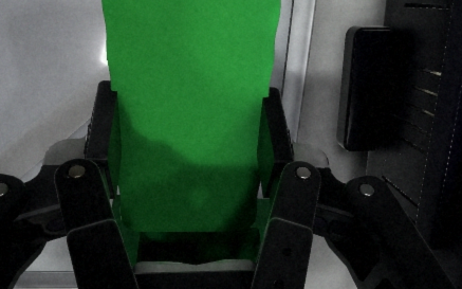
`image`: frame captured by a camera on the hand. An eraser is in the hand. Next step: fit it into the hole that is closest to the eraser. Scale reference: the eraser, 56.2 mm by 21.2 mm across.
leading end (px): (189, 217)
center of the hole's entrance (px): (200, 248)
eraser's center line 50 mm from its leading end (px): (191, 113)
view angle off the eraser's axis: 52°
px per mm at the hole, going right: 2.1
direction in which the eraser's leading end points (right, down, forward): [-0.08, 0.85, 0.52]
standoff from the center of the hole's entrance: 0.017 m
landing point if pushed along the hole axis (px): (188, 235)
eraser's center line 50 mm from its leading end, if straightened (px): (194, 145)
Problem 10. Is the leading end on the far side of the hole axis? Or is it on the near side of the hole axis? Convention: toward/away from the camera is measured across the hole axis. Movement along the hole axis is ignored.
far side
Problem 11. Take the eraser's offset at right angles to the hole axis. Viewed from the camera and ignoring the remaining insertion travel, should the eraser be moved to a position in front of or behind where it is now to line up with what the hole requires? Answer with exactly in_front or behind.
in_front
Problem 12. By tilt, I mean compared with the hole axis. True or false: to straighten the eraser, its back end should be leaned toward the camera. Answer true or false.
true
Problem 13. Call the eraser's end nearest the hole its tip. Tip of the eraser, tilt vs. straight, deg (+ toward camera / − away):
22°
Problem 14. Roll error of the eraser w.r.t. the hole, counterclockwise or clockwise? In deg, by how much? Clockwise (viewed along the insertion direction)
counterclockwise, 1°
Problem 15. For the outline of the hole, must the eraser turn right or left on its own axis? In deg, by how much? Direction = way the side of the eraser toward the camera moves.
left, 1°
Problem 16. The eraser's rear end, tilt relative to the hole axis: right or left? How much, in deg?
left, 3°
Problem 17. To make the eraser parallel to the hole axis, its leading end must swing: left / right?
left
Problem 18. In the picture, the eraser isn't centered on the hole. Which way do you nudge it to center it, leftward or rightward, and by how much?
Rightward, 6 mm
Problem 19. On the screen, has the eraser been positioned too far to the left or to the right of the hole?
It has been positioned too far to the left.
